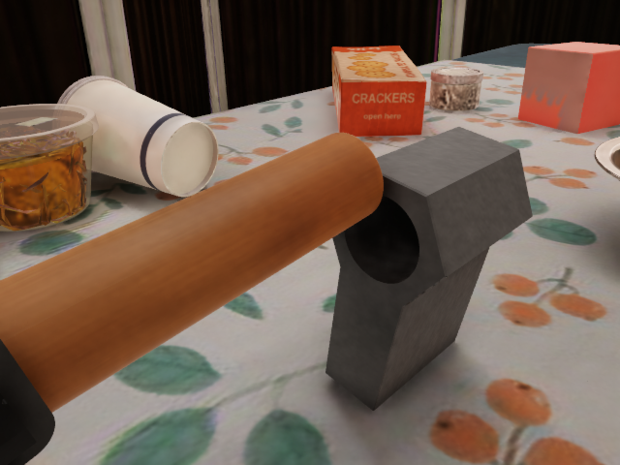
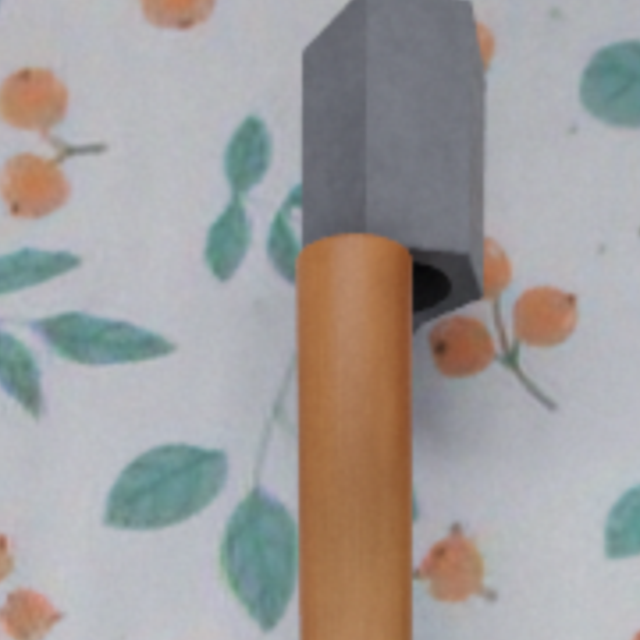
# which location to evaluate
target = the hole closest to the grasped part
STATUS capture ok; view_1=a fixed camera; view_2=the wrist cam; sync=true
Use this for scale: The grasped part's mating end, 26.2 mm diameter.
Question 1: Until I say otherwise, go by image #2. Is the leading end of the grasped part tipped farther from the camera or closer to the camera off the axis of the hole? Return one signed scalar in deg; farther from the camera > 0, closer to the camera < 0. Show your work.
If it were straight, the grasped part would be seen about 63° from end-on
It's seen about 68° from end-on
Its tail end leans 68 - 63 = 5° farther from the camera, so its leading end points closer to the camera
=> -5

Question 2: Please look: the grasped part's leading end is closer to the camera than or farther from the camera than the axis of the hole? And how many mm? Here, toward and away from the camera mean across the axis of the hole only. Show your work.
Image #2: leading end at [353, 258], hole at [394, 290]
Image #1: leading end at [349, 174], hole at [379, 239]
Let g be the gap along the axis, d the offset away from image #2's camera, and s the offset to the right in image #2
s ≈ -9.5 mm
In image #2 it looks -6.5 mm out along the axis: 0.91 g + 0.42 d + 0.01 s = -6.5
In image #1 it looks -20.6 mm across the axis (down is positive): 0.8 d + 0.6 s = -20.6
Solving: g = 1.6 mm, d = -18.6 mm
=> Closer, 18.6 mm
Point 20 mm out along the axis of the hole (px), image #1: [334, 264]
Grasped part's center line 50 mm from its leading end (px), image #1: [213, 247]
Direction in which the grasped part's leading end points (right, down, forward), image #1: [0.68, -0.41, 0.61]
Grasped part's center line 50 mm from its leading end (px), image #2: [354, 490]
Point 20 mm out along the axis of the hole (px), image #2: [393, 372]
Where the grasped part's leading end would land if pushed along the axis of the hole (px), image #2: [353, 251]
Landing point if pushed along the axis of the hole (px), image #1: [353, 173]
